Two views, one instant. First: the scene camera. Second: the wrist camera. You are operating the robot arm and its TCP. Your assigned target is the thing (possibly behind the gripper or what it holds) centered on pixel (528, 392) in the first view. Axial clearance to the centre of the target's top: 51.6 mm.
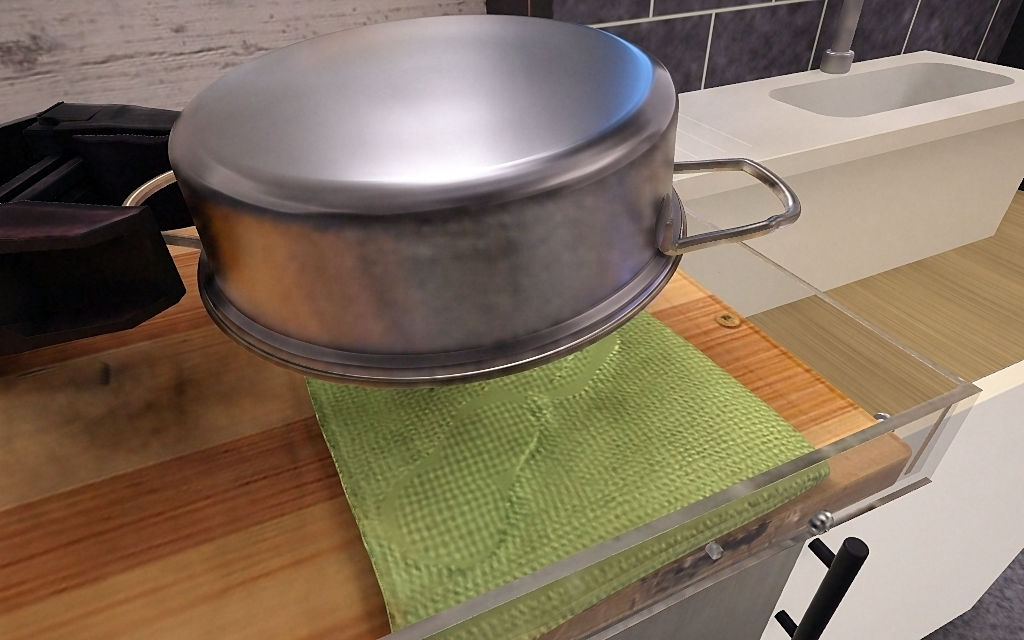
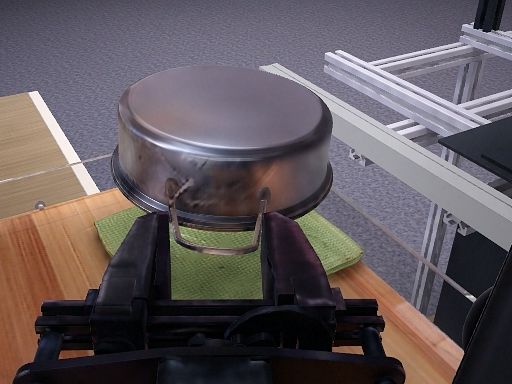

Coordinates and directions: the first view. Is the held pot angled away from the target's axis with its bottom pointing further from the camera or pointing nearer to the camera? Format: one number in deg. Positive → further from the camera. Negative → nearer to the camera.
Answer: +5

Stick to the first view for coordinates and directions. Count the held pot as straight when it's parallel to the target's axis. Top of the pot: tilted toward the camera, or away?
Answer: Toward

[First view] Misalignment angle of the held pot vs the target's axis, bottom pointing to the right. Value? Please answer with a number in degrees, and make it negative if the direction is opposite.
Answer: +1

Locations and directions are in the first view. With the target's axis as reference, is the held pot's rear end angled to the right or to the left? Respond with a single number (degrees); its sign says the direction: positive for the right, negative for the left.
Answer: -1
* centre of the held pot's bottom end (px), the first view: [445, 218]
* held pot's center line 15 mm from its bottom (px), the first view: [434, 152]
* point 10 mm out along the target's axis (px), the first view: [527, 364]
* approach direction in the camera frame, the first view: [0.04, 0.80, 0.60]
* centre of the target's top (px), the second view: [223, 233]
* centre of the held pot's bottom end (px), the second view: [222, 163]
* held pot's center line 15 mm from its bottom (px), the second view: [224, 133]
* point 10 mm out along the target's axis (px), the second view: [223, 218]
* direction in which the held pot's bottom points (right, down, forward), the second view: [-0.09, 0.83, 0.55]
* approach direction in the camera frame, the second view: [0.00, 0.84, 0.55]
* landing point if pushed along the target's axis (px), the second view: [226, 254]
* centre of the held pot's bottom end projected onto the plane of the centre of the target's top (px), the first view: [465, 394]

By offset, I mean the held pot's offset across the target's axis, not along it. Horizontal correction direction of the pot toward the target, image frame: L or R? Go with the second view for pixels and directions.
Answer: L

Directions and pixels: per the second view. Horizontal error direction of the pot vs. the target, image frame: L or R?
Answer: R
